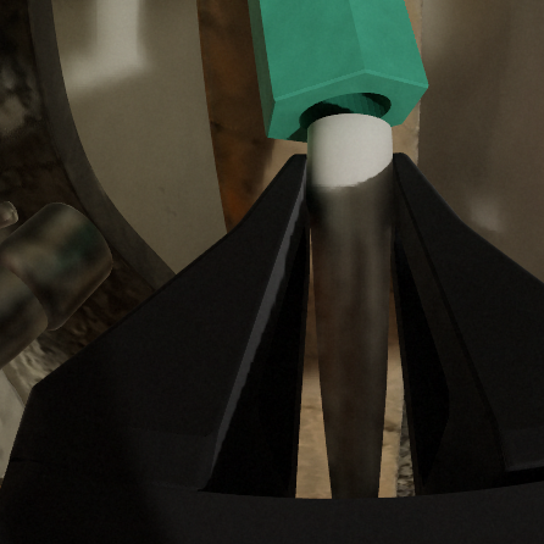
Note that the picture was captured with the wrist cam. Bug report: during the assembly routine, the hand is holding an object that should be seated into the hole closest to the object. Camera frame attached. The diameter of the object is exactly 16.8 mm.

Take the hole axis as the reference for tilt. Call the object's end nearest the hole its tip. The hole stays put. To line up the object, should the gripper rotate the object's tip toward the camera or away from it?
Rotate the tip 4° toward the camera.
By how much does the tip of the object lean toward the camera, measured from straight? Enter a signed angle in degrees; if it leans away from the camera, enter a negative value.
-4°
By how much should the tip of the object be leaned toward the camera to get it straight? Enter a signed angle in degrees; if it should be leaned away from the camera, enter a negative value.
4°
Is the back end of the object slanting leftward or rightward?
It slants leftward.
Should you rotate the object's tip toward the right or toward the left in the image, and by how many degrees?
Toward the left, 10°
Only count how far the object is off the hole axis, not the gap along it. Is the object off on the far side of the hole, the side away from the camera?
Yes
